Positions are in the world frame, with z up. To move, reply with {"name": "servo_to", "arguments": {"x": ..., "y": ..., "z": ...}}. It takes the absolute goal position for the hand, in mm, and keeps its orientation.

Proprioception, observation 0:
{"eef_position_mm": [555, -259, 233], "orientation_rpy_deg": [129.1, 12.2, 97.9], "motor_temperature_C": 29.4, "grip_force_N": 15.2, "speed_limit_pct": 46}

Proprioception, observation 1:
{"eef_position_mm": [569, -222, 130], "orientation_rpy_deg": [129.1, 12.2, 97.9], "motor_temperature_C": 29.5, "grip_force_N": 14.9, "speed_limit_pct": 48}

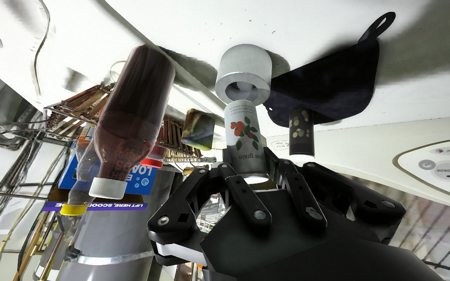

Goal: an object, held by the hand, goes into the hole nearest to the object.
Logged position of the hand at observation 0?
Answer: [555, -259, 233]
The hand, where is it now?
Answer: [569, -222, 130]
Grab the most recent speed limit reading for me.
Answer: 48%
